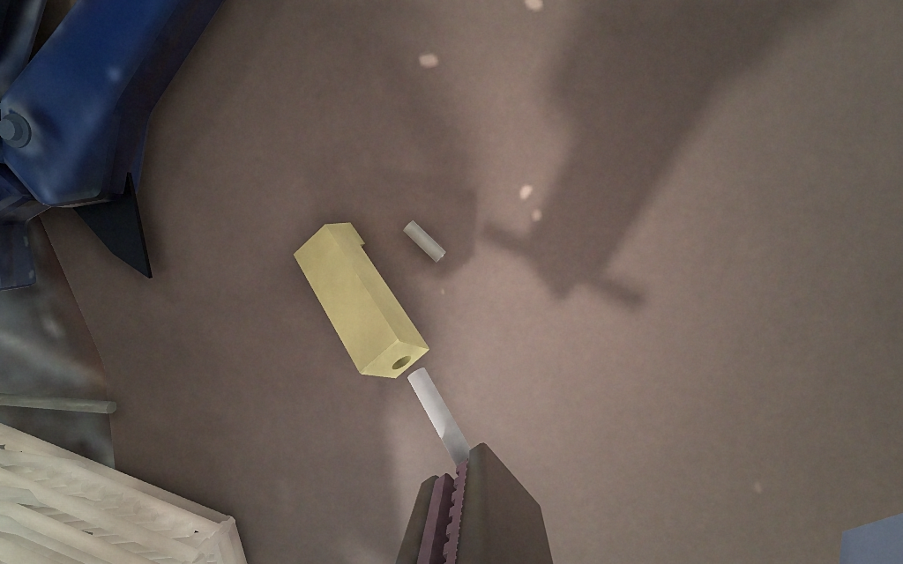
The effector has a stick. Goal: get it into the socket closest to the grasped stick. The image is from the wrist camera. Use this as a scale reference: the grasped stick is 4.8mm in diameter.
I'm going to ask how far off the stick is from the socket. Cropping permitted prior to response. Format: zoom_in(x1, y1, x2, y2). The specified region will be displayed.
zoom_in(350, 300, 550, 500)
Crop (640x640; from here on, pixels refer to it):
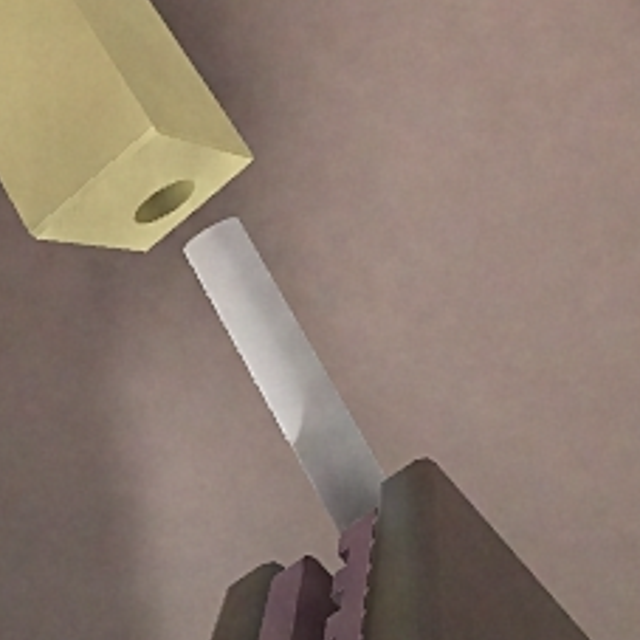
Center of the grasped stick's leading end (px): [211, 234]
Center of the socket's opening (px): [164, 201]
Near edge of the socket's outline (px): [157, 190]
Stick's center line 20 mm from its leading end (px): [344, 473]
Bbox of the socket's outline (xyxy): [133, 179, 195, 224]
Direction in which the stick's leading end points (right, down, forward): [-0.51, -0.78, 0.36]
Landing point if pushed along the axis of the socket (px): [171, 172]
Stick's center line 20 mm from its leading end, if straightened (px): [355, 463]
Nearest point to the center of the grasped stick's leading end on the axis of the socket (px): [202, 263]
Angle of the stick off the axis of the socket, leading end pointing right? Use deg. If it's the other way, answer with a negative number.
3
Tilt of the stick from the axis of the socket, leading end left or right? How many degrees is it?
Right, 3°
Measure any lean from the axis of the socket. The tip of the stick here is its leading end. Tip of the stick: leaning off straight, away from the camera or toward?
Toward
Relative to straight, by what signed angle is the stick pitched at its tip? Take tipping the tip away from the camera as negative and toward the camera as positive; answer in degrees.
+6°
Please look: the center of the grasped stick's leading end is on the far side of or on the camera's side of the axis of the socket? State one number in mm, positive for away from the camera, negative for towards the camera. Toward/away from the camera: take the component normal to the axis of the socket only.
-5
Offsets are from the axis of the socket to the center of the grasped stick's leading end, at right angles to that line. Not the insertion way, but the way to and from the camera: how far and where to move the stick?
5 mm farther from the camera
